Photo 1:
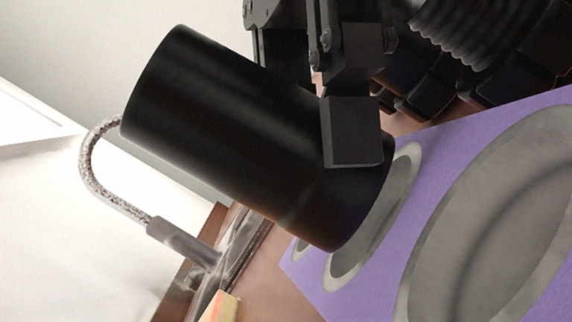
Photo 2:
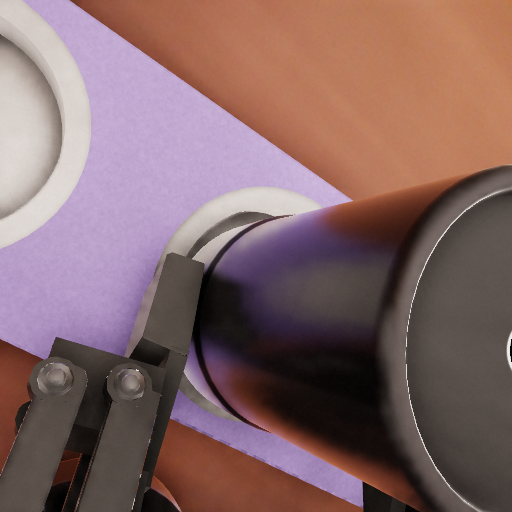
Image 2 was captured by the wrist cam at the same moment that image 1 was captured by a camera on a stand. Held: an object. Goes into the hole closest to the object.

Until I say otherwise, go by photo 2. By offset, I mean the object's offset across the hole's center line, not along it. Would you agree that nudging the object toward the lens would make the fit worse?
Yes
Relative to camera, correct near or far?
Far
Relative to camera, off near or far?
Near
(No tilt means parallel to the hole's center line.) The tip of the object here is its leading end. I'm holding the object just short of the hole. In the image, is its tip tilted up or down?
Down
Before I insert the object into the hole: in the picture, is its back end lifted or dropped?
Lifted
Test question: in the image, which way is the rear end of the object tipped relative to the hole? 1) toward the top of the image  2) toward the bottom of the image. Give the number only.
1
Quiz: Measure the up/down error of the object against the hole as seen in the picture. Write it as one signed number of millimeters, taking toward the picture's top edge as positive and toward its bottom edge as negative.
-3.4 mm
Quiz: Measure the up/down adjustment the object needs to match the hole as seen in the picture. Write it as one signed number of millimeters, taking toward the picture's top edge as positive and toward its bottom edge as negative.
+3.4 mm
